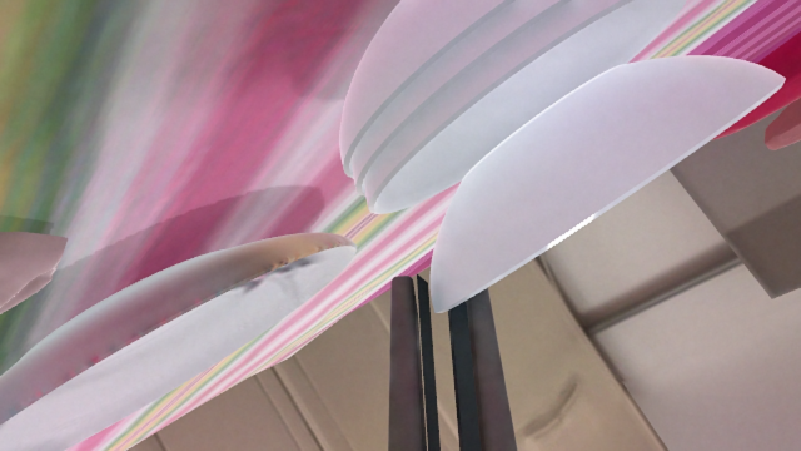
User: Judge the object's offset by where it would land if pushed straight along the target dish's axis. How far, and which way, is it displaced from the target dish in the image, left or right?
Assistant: 0.7 mm right

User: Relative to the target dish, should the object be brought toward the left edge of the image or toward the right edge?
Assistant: It should be brought toward the left edge.

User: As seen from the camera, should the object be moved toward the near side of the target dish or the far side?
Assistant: far

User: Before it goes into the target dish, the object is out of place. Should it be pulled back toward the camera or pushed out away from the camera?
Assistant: Pushed out
